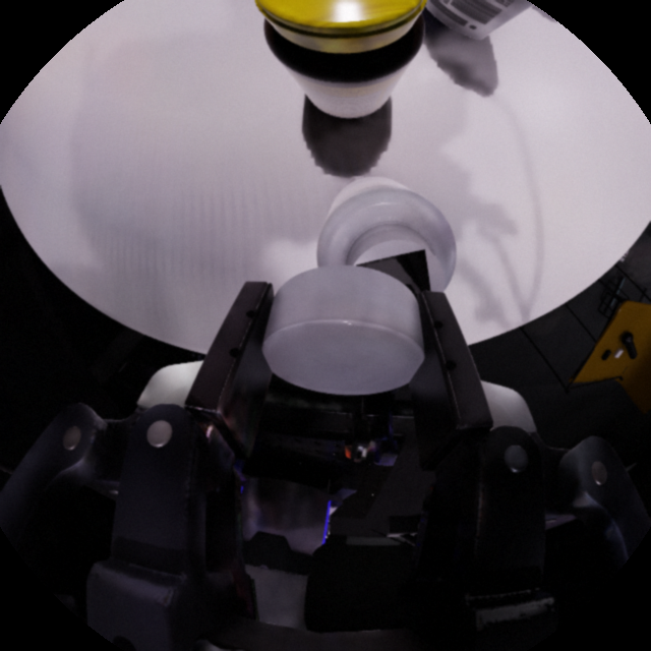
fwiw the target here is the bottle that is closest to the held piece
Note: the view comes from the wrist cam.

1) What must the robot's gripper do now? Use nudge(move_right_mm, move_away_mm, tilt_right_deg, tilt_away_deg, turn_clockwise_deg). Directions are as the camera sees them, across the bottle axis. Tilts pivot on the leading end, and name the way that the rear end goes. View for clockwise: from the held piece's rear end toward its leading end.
nudge(15.8, 0.2, 4, -20, 0)
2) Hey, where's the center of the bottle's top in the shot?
(397, 287)
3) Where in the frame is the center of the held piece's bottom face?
(345, 319)
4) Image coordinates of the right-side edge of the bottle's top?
(445, 282)
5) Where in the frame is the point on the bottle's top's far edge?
(399, 328)
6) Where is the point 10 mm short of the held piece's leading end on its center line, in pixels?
(343, 352)
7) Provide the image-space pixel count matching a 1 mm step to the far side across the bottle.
2.9
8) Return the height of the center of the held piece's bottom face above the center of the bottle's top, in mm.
14 mm
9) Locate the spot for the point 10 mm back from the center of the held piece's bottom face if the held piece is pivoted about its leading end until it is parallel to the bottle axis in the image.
(344, 343)
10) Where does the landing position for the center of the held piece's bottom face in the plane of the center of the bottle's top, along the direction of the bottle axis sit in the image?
(346, 293)
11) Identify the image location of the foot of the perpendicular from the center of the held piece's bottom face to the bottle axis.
(404, 313)
